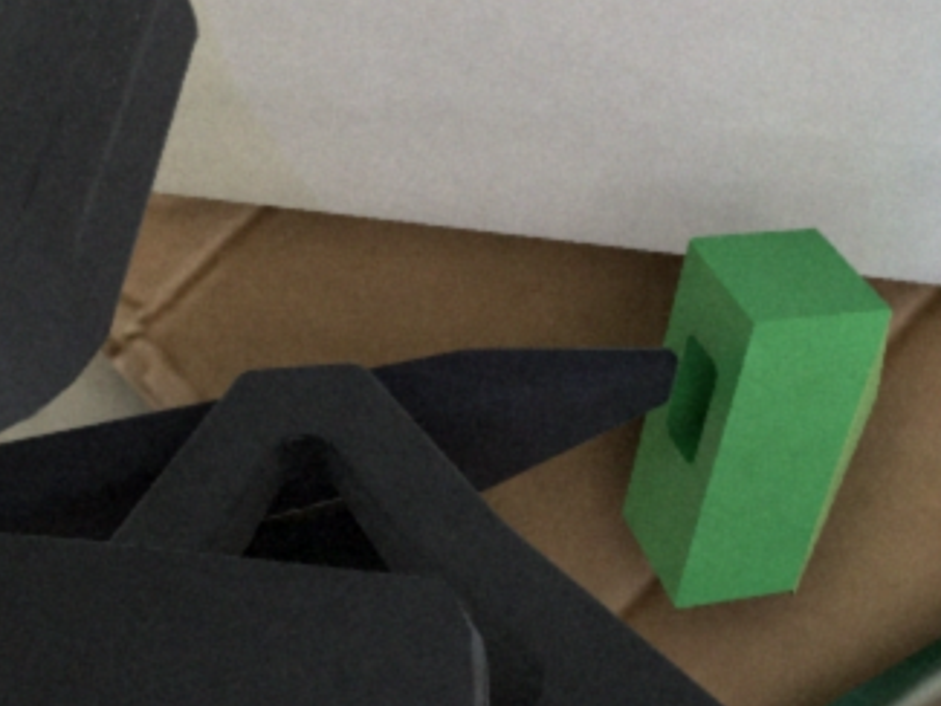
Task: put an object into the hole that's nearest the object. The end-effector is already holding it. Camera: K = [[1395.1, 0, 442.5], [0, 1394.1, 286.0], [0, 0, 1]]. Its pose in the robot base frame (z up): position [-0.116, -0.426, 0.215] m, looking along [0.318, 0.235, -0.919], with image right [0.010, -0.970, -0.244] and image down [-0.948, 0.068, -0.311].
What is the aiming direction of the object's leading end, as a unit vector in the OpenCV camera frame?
[0.95, -0.21, 0.25]
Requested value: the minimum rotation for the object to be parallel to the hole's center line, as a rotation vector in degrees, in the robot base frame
[5, 4, -5]
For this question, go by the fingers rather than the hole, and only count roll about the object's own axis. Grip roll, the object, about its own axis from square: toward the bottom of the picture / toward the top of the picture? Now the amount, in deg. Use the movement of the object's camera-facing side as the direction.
8 deg down
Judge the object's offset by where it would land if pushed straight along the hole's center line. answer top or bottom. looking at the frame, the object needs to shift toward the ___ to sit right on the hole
bottom
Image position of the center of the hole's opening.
[690, 400]
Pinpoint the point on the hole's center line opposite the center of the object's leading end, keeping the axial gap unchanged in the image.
[671, 402]
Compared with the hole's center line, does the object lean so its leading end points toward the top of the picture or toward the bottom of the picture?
Up
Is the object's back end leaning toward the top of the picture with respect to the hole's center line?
No
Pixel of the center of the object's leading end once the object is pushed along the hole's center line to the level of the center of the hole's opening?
[693, 371]
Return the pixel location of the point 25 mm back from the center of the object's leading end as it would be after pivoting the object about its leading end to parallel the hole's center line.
[483, 393]
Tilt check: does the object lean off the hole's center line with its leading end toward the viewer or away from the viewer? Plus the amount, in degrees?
4 deg toward
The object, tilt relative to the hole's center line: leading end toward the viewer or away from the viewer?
Toward
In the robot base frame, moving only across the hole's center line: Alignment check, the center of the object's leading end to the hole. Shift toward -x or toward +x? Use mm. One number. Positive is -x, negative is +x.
3
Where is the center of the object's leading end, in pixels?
[673, 373]
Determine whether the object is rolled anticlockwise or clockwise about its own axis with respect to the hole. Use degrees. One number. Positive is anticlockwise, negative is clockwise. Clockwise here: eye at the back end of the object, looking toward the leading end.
-9
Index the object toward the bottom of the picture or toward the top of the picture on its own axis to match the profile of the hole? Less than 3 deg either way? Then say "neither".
Up
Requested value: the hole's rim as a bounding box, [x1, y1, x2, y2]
[664, 329, 719, 470]
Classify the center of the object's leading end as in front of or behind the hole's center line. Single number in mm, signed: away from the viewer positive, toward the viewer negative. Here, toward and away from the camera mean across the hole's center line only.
-2
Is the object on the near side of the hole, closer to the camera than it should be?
Yes
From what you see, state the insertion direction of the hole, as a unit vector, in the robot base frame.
[0.18, -0.86, -0.48]
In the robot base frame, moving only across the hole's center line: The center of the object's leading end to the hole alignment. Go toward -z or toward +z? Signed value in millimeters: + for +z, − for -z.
-2
